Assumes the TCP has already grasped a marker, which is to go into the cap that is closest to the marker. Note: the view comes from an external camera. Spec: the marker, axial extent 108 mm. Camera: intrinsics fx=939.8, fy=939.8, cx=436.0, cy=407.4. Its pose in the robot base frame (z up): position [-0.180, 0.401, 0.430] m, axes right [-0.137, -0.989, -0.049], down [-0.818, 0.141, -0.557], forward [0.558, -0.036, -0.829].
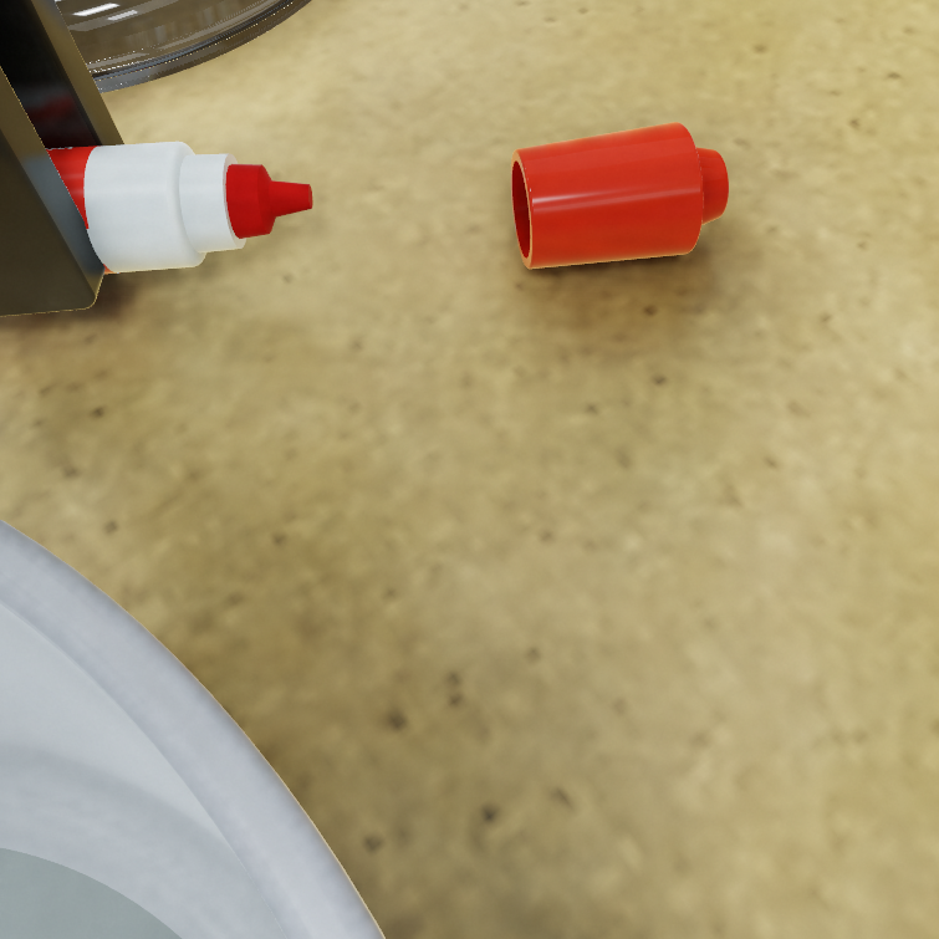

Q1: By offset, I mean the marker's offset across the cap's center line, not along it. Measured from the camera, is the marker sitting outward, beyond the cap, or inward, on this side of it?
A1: Inward
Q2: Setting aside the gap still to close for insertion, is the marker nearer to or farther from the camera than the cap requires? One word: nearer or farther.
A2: nearer
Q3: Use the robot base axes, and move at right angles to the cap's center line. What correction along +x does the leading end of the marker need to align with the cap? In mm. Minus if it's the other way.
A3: -1.0
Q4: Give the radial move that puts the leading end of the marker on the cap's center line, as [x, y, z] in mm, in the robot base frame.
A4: [-1.0, 0.0, -6.5]
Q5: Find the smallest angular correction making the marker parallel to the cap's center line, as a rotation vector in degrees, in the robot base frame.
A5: [2, 0, 7]
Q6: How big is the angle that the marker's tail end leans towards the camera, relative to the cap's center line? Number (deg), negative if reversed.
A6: -6
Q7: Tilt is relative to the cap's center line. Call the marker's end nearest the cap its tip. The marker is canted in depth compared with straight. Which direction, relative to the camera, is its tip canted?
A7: Toward the camera
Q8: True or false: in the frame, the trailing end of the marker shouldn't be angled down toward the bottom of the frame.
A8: False
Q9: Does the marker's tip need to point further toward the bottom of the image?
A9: No
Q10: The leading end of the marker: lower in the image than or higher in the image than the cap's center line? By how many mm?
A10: 5.4 mm higher
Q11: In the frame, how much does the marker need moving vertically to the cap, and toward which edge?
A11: 5.4 mm, toward the bottom edge
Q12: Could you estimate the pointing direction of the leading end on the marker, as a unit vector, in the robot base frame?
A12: [-0.12, -0.99, 0.03]
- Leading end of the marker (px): [310, 196]
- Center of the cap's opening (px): [520, 210]
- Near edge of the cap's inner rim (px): [528, 210]
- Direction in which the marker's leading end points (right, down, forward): [1.00, -0.06, -0.05]
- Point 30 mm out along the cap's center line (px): [305, 238]
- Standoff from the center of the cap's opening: 28.2 mm
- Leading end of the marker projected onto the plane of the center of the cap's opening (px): [520, 168]
